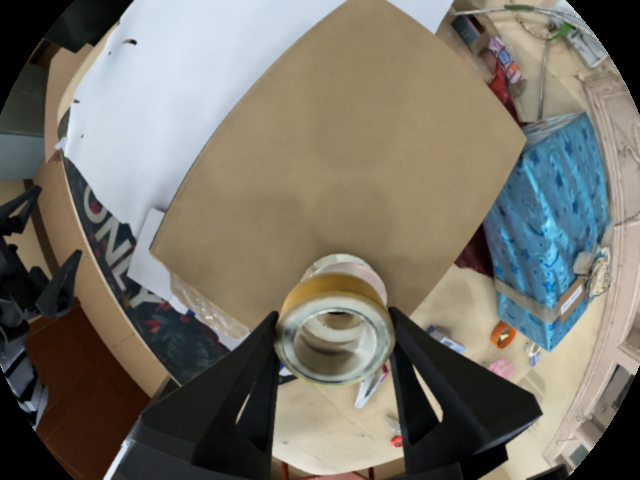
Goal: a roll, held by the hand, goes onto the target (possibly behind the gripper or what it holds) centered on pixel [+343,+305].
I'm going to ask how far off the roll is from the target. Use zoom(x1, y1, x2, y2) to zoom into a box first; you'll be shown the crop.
zoom(220, 170, 440, 390)
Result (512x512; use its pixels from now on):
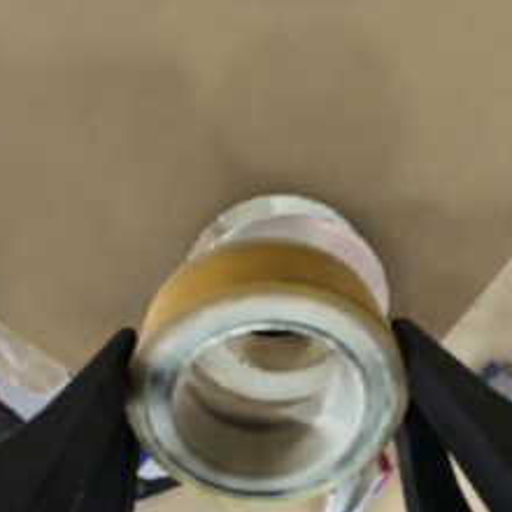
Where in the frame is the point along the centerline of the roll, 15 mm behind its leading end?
(266, 387)
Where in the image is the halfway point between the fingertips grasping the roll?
(264, 347)
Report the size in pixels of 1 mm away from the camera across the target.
3.4
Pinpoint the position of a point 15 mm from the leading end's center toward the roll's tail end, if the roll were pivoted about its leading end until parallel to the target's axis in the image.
(271, 387)
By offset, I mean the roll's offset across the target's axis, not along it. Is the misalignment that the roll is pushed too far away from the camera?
No
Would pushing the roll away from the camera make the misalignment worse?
No
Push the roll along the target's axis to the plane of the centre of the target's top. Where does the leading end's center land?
(256, 306)
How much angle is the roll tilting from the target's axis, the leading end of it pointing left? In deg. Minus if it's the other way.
-3
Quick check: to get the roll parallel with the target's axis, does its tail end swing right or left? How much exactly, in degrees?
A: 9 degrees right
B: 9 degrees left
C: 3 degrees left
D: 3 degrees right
D
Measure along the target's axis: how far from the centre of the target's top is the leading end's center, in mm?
21 mm
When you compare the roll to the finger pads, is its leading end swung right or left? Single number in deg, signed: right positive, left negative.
0
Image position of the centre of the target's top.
(287, 315)
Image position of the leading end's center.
(264, 348)
